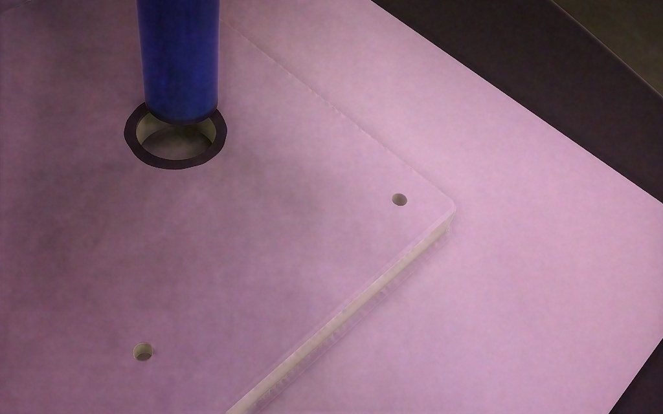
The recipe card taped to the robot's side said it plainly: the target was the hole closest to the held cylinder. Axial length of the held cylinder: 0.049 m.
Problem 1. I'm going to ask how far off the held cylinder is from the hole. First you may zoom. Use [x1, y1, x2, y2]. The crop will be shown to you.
[50, 0, 280, 230]
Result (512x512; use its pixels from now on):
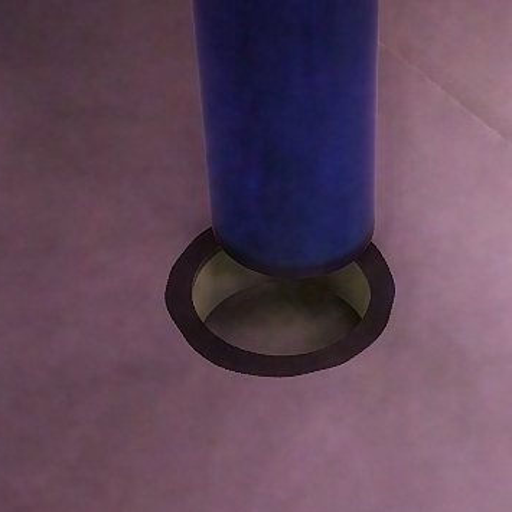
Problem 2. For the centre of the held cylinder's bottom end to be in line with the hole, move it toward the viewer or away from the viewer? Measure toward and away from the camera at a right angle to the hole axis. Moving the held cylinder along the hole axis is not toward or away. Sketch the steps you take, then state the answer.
Leading end at [294, 224], hole at [282, 289]
Gap along the axis ≈ 0.2 mm
Pushed straight in, it lands at [294, 225]
Its miss has a component of 63.7 px away from the viewer
Scale that way ≈ 7.25 px/mm
Offset = 63.7 / 7.25 = 8.8 mm
So: toward
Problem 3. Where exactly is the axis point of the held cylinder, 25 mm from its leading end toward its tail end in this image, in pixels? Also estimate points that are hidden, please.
[286, 22]
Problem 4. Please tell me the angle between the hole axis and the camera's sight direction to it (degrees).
43°
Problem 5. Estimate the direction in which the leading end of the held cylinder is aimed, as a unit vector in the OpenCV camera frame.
[-0.14, 0.60, 0.79]
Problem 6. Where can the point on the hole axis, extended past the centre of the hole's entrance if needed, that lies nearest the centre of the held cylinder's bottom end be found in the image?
[282, 288]
